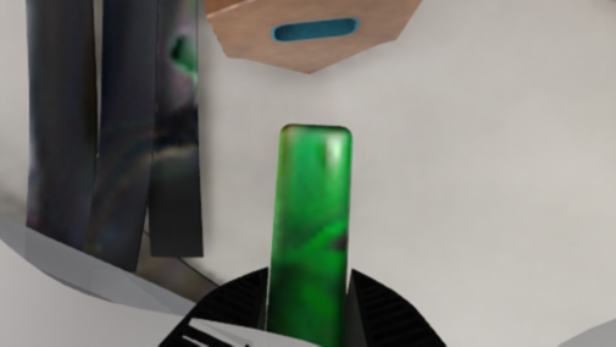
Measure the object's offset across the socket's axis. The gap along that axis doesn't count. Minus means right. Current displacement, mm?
3.1 mm
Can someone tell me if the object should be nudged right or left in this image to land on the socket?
It should be nudged right.
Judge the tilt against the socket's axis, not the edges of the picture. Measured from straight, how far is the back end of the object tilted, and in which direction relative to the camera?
6°, toward the camera
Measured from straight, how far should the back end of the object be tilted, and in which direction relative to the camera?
6°, away from the camera
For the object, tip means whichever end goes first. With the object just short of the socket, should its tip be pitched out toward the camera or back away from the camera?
Out toward the camera
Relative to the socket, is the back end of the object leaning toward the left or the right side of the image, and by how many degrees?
Toward the left side, 11 degrees
